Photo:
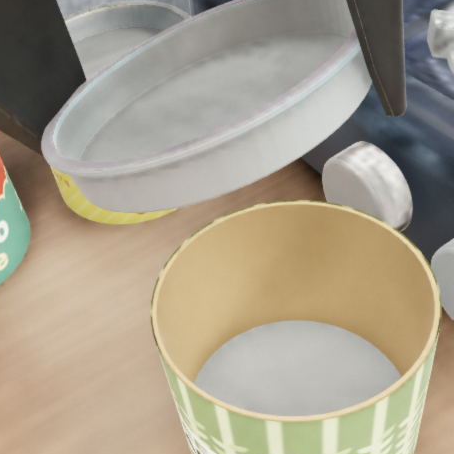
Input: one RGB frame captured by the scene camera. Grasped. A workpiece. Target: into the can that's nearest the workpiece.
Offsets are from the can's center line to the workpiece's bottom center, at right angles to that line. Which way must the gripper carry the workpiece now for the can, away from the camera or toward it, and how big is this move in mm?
Toward the camera, 11 mm.
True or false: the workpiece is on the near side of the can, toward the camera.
False
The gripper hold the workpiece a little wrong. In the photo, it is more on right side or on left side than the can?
Left side
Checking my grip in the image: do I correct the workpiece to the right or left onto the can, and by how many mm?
Right, 11 mm
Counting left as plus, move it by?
-11 mm
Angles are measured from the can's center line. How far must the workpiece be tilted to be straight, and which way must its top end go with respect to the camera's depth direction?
12 degrees, top end toward the camera
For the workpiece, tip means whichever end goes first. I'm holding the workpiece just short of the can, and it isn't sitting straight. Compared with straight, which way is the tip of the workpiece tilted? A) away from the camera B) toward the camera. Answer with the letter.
B
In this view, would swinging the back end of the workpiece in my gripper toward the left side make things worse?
Yes
